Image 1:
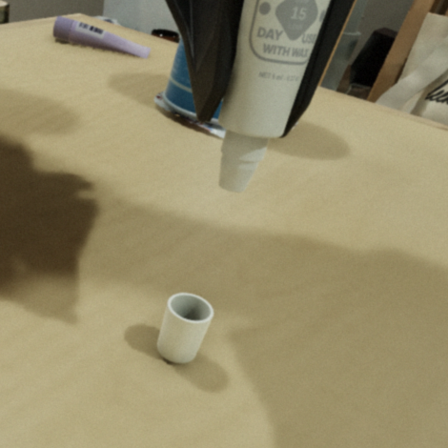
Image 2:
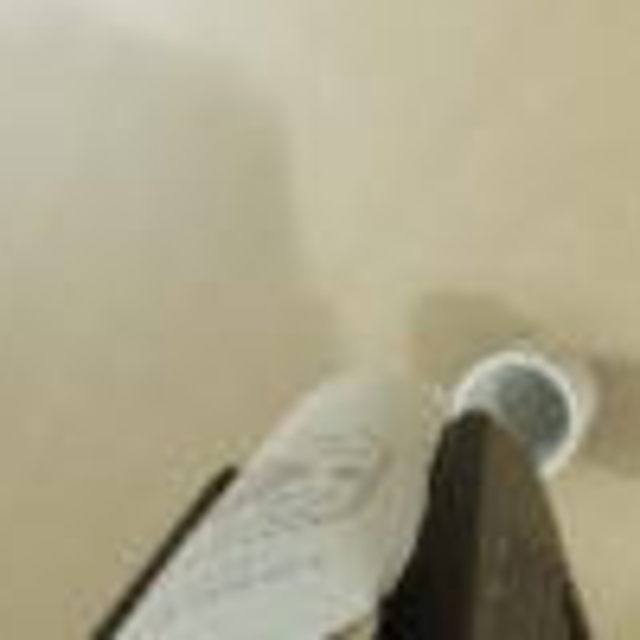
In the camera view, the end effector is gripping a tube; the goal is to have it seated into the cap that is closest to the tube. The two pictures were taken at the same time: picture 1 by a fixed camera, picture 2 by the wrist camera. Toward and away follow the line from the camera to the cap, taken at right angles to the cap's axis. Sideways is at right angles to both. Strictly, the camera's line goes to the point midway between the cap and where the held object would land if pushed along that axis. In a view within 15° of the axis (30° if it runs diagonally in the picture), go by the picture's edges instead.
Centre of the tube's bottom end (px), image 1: (231, 188)
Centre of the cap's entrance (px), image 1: (190, 307)
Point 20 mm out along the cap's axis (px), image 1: (207, 256)
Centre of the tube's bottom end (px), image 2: (421, 416)
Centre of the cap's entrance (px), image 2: (515, 418)
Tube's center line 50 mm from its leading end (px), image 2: (245, 618)
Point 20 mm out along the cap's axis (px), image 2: (479, 447)
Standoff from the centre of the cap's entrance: 45.5 mm
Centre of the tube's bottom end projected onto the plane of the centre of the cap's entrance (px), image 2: (515, 357)
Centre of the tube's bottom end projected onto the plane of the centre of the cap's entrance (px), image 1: (187, 320)
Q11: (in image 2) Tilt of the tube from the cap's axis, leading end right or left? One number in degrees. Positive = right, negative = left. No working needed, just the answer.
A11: -1
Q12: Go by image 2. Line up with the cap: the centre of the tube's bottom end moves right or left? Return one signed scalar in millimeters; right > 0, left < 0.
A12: 0.0
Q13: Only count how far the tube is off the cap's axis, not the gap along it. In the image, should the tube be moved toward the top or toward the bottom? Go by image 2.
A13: Bottom
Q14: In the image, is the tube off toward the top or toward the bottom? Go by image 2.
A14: Top
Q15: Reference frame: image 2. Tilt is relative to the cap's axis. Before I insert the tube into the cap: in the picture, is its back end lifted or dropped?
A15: Dropped
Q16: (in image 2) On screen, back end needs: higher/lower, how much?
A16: Higher, 6°
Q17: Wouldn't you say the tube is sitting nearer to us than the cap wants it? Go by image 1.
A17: Yes
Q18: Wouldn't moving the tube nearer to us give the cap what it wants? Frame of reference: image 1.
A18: No
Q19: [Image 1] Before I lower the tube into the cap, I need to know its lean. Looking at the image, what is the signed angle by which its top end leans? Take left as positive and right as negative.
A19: 2°
